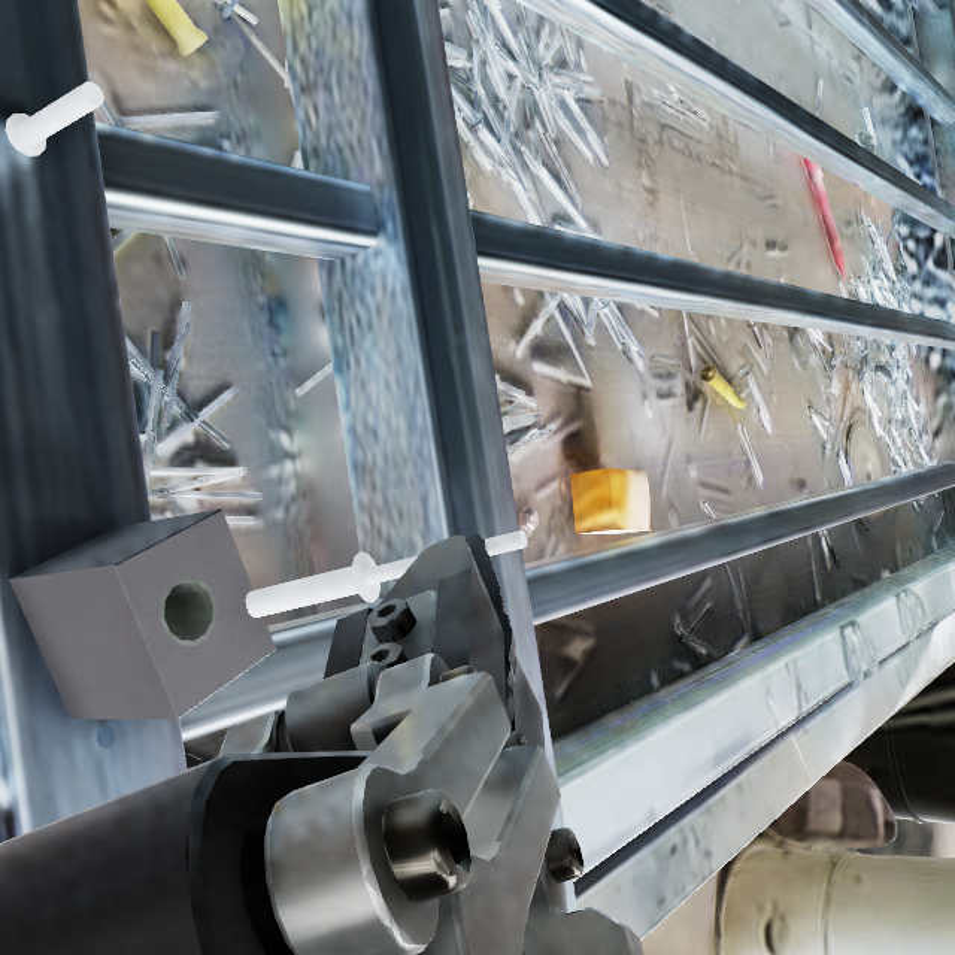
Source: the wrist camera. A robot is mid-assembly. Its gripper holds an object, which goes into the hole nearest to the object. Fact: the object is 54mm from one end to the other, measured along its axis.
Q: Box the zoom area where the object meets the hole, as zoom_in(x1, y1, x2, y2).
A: zoom_in(120, 440, 430, 750)
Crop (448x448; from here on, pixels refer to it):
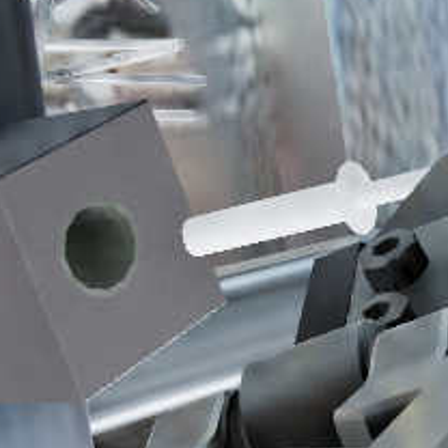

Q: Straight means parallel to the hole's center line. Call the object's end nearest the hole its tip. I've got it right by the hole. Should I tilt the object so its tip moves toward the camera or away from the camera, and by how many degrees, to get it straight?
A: Tip away from the camera, 12°

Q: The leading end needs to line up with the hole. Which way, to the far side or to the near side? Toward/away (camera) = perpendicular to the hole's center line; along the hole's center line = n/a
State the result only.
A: Near side

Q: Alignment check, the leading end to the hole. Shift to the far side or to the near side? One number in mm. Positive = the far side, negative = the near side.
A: -4

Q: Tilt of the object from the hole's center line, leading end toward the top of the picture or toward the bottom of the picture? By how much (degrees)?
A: 7° down

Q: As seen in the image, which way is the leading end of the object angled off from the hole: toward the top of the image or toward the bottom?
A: bottom

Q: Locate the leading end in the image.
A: [194, 236]

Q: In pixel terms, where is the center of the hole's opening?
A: [100, 246]

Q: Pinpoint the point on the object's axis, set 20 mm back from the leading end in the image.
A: [327, 204]

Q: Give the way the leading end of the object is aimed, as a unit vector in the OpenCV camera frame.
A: [-0.89, 0.25, 0.39]

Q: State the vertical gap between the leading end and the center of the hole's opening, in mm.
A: 13

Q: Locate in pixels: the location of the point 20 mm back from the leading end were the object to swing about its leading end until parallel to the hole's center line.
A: [308, 226]

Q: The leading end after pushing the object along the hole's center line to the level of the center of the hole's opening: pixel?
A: [127, 242]
